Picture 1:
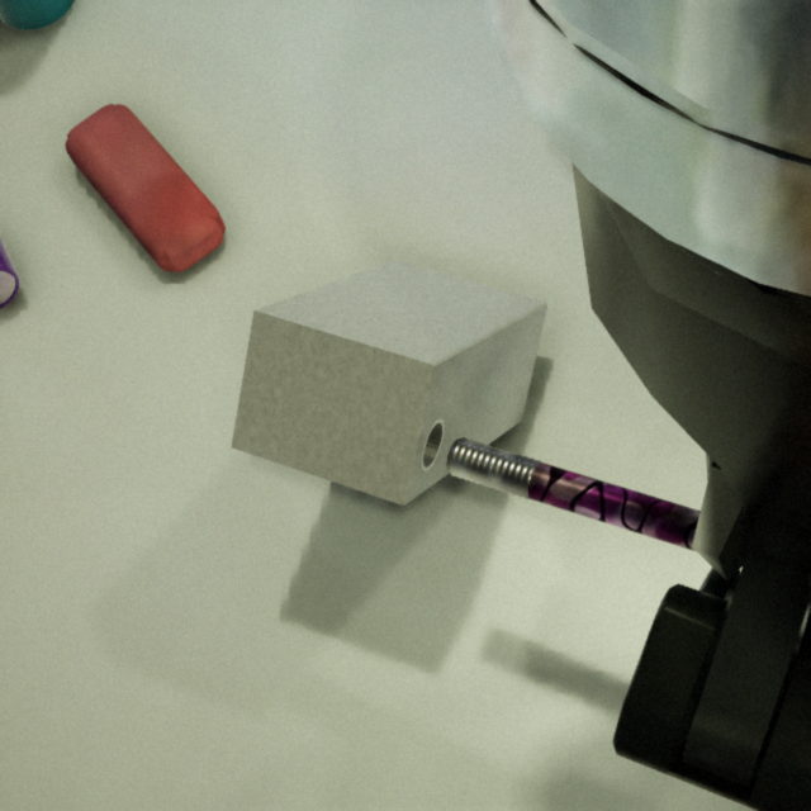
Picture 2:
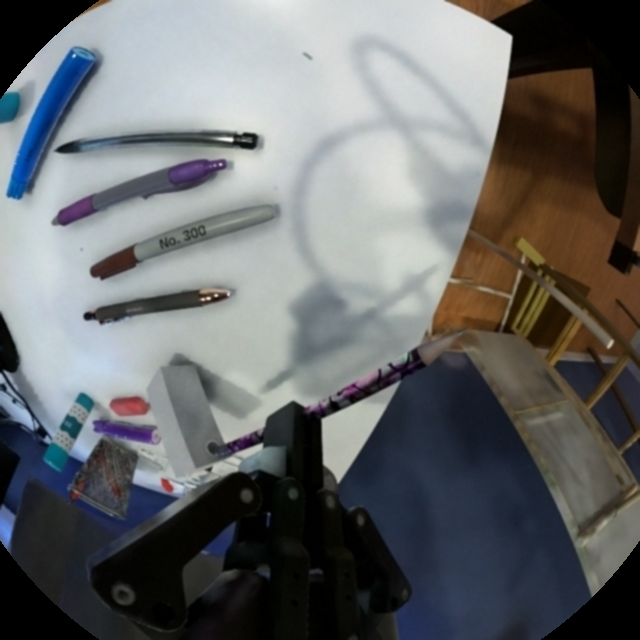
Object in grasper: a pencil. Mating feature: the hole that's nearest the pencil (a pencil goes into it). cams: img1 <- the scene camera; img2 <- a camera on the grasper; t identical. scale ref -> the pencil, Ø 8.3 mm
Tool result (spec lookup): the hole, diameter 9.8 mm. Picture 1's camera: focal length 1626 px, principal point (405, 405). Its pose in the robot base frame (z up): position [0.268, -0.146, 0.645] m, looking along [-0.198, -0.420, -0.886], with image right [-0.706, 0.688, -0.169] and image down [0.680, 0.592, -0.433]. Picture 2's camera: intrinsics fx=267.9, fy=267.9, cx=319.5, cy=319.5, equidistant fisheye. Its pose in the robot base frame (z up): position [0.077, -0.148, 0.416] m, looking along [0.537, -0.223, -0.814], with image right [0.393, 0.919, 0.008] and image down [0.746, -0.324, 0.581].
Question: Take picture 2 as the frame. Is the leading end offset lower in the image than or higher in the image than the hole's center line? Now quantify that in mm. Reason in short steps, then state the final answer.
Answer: Leading end at (219, 452), hole at (213, 448)
Gap along the axis ≈ 6.6 mm
Pushed straight in, it lands at (215, 454)
Its miss has a component of 6.7 px down in the image
Scale that way ≈ 1.43 px/mm
Offset = 6.7 / 1.43 = 4.7 mm
So: 4.7 mm lower
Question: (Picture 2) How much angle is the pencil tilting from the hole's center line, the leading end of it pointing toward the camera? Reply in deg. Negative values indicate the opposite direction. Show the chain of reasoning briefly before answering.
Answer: If it were straight, the pencil would be seen about 32° from end-on
It's seen about 29° from end-on
Its rear end leans 32 - 29 = 3° toward the camera, so its leading end points away from the camera
So: -3
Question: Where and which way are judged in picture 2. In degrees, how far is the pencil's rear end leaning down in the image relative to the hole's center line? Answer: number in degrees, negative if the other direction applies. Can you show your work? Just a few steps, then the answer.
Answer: Leading end at (219, 452)
50 mm back along its center line: (260, 436)
If it were straight, that would be at (259, 429)
The difference has a component of 6.1 px down in the image
At about 1.82 px/mm, that's 6.1 / 1.82 = 3.4 mm
Its rear end leans asin(3.4 / 50) = 4° that way, so its leading end points up in the image
So: +4
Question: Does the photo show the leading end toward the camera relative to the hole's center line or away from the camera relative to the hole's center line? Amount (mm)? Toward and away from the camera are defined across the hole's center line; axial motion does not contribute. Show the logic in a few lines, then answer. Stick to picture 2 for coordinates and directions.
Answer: Picture 2: leading end at (219, 452), hole at (213, 448)
Picture 1: leading end at (454, 455), hole at (432, 445)
Let g be the gap along the axis, d the offset away from picture 2's camera, and s the offset downward in picture 2
s ≈ 4.7 mm
In picture 2 it looks 1.7 mm out along the axis: 0.52 g + 0.86 d - 0.02 s = 1.7
In picture 1 it looks 4.8 mm out along the axis: 0.96 g + 0.15 d - 0.25 s = 4.8
Solving: g = 6.5 mm, d = -1.9 mm
So: 1.9 mm toward
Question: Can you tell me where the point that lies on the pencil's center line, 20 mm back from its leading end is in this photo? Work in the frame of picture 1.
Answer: (542, 482)
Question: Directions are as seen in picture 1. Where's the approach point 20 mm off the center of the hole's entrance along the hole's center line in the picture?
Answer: (520, 473)
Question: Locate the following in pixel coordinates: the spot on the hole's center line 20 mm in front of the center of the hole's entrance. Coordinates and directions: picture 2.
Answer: (226, 440)
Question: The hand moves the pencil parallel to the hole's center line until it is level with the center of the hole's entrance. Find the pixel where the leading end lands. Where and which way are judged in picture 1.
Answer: (425, 446)
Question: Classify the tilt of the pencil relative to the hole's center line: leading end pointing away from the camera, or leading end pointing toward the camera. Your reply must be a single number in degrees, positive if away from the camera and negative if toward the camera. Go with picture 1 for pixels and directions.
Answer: +5
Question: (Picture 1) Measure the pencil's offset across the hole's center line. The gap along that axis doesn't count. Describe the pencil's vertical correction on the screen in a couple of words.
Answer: Move it up
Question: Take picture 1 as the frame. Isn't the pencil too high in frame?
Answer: No
